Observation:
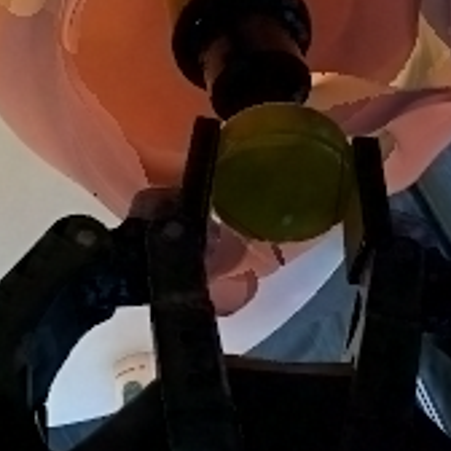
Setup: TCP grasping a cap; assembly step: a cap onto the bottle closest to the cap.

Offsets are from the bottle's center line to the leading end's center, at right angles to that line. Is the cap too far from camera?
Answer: Yes

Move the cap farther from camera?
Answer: No

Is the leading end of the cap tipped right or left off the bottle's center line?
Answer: right

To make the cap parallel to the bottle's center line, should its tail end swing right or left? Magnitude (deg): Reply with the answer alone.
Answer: right, 13 deg

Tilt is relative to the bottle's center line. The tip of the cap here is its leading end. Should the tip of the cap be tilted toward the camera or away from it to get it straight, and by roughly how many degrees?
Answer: Toward the camera, 10°

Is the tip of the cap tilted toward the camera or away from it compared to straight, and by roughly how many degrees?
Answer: Away from the camera, 10°

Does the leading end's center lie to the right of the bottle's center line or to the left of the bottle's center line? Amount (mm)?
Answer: left, 1.3 mm

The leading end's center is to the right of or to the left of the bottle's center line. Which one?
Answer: left
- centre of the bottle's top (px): (262, 91)
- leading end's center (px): (281, 157)
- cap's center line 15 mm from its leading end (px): (281, 193)
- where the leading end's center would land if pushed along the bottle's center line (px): (261, 102)
